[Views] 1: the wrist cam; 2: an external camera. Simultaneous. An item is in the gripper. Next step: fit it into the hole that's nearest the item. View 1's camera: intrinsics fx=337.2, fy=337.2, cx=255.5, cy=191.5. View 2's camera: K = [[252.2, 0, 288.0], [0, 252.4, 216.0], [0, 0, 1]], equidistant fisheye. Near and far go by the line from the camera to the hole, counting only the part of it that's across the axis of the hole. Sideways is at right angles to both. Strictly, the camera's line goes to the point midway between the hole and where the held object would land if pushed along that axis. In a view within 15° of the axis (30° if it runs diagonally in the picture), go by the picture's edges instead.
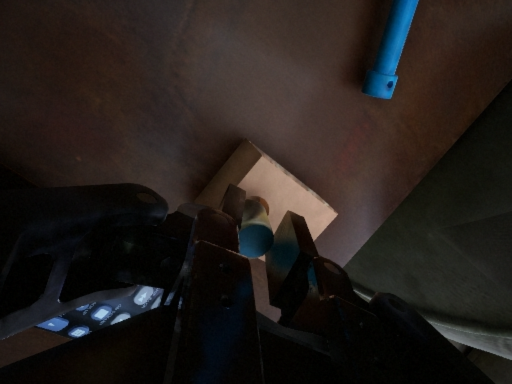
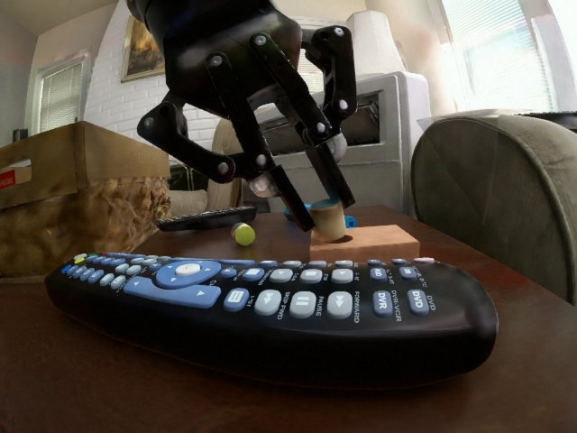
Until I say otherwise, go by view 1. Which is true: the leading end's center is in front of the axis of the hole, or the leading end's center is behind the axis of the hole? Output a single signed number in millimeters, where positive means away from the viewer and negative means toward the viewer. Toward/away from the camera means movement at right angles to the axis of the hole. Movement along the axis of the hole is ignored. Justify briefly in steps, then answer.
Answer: View 1: leading end at (245, 215), hole at (249, 214)
View 2: leading end at (331, 235), hole at (336, 238)
Let g be the gap along the axis, d the offset away from view 1's camera, and s the offset to the right in view 1
s ≈ -1.9 mm
In view 1 it looks -0.4 mm out along the axis: 0.63 g + 0.78 d + 0.01 s = -0.4
In view 2 it looks 2.3 mm out along the axis: 0.96 g - 0.08 d + 0.26 s = 2.3
Solving: g = 2.7 mm, d = -2.7 mm
Answer: -2.7
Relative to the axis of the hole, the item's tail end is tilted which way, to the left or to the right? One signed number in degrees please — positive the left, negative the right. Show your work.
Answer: Leading end at (245, 215)
10 mm back along its center line: (249, 229)
If it were straight, that would be at (253, 228)
The difference has a component of 4.6 px to the left
At about 2.41 px/mm, that's 4.6 / 2.41 = 1.9 mm
Its tail end leans asin(1.9 / 10) = 11° that way, so its leading end points to the right
Answer: 11
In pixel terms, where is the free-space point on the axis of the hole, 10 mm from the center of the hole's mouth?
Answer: (258, 226)
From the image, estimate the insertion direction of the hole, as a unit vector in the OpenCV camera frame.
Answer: [-0.36, -0.47, 0.81]
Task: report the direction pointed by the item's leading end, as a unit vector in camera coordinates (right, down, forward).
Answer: [-0.16, -0.50, 0.85]
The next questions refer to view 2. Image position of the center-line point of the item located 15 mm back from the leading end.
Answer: (325, 210)
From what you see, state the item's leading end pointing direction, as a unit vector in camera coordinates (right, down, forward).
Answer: [0.25, 0.92, 0.29]
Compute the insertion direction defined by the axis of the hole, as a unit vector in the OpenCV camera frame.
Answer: [0.09, 0.98, 0.17]
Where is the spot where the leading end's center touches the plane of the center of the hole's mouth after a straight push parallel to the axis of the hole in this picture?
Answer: (331, 239)
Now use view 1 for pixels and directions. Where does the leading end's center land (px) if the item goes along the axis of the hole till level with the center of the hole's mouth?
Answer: (243, 212)
